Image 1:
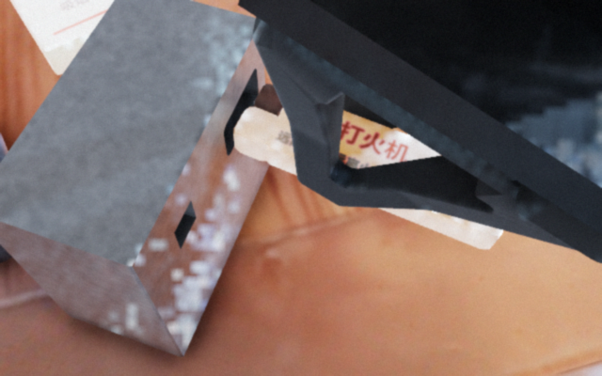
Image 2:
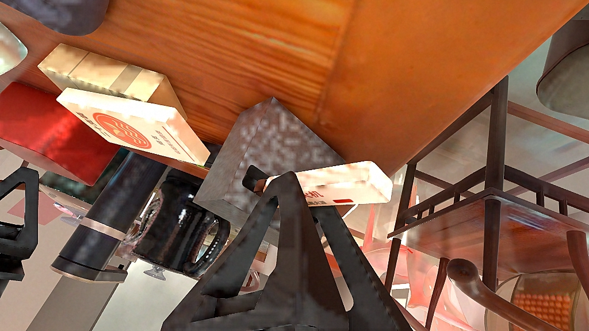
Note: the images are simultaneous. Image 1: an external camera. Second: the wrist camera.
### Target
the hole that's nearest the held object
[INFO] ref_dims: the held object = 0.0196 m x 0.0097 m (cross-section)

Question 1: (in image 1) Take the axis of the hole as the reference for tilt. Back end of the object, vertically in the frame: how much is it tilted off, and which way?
5°, down
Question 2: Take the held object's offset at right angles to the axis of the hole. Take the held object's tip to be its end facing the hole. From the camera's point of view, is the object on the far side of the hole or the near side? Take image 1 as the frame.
The near side
